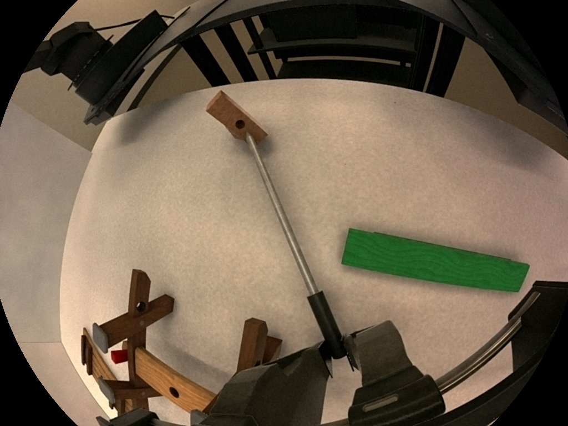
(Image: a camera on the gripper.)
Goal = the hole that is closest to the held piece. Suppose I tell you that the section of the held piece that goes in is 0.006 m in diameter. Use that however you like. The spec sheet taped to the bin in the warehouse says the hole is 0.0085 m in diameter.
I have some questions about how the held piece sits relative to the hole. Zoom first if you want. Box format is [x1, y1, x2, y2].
[200, 80, 300, 180]
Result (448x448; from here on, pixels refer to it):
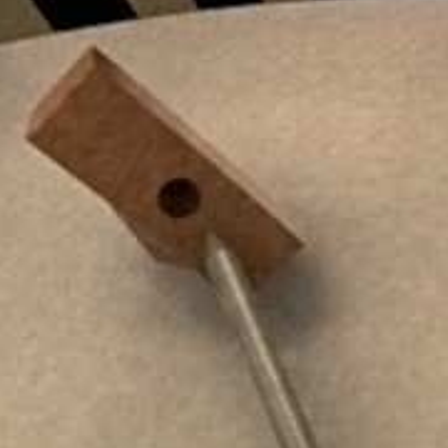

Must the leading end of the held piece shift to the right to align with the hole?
no

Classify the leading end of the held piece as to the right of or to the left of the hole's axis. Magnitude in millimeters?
right, 3 mm
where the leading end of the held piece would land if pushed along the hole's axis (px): [210, 233]

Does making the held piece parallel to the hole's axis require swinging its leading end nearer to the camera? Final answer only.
no

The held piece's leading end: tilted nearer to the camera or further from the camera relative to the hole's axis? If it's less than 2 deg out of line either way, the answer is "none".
nearer
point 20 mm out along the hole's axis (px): [190, 231]
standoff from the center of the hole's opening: 2 mm
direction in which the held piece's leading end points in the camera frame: [-0.37, -0.87, 0.34]

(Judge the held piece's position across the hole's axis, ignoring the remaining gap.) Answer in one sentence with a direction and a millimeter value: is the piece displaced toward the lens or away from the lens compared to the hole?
It is displaced 9 mm away from the lens.

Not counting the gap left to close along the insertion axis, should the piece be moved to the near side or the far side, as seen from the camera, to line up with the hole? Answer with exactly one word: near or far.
near
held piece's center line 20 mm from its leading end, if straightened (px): [226, 274]
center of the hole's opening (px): [179, 198]
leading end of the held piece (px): [211, 237]
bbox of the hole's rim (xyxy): [157, 177, 201, 218]
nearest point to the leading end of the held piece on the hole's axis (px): [180, 201]
